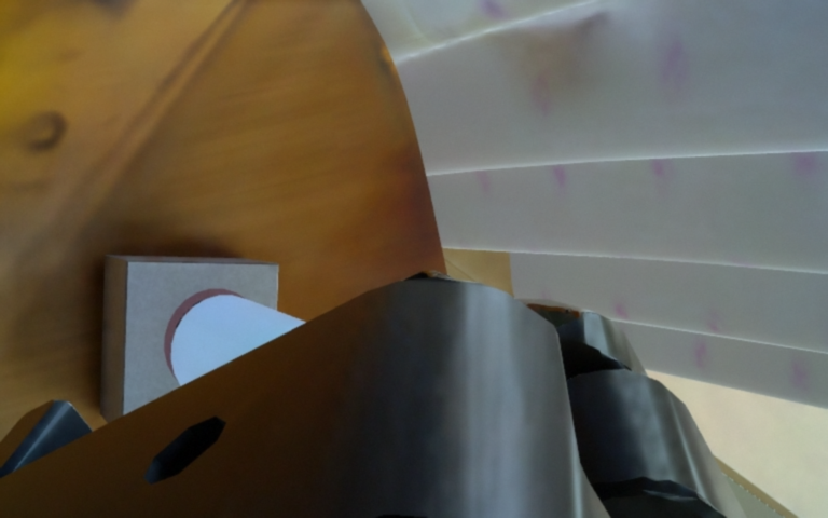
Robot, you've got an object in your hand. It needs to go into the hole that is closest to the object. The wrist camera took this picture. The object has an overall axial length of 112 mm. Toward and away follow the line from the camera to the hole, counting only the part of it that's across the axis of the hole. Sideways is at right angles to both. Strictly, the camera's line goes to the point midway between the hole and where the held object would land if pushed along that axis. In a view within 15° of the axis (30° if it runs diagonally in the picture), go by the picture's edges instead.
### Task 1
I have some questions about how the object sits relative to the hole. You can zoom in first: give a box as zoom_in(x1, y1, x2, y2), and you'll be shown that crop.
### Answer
zoom_in(0, 130, 360, 490)
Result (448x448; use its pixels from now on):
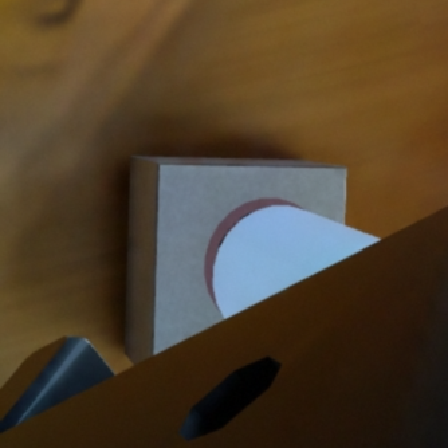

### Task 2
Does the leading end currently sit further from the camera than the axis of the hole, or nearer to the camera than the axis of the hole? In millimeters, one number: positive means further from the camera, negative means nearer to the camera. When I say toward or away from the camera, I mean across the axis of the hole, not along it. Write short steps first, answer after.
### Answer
Leading end at [276, 273], hole at [268, 264]
Gap along the axis ≈ 62.8 mm
Pushed straight in, it lands at [198, 236]
Its miss has a component of 74.4 px nearer to the camera
Scale that way ≈ 4.26 px/mm
Offset = 74.4 / 4.26 = 17.5 mm
Final answer: -17.5

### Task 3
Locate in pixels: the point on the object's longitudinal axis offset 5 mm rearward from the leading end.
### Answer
[284, 278]

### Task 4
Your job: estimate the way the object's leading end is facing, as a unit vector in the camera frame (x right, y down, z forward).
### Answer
[-0.47, -0.08, 0.88]

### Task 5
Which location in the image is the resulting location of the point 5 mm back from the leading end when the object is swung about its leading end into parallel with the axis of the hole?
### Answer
[284, 277]
